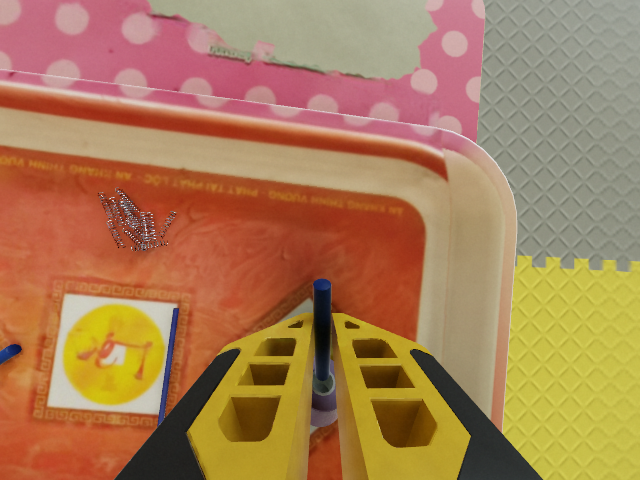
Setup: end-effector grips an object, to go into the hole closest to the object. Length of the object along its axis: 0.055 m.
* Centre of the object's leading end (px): [322, 374]
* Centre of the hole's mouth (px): [322, 381]
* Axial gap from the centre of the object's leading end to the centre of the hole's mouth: 1.6 mm
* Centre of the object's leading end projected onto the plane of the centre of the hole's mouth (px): [322, 375]

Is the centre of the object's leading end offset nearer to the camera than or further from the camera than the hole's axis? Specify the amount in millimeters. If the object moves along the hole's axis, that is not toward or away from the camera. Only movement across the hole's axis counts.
Further, 2.3 mm

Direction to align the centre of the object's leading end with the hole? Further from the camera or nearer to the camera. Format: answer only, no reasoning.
Nearer

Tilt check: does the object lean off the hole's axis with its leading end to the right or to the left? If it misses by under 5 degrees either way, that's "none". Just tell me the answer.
Right
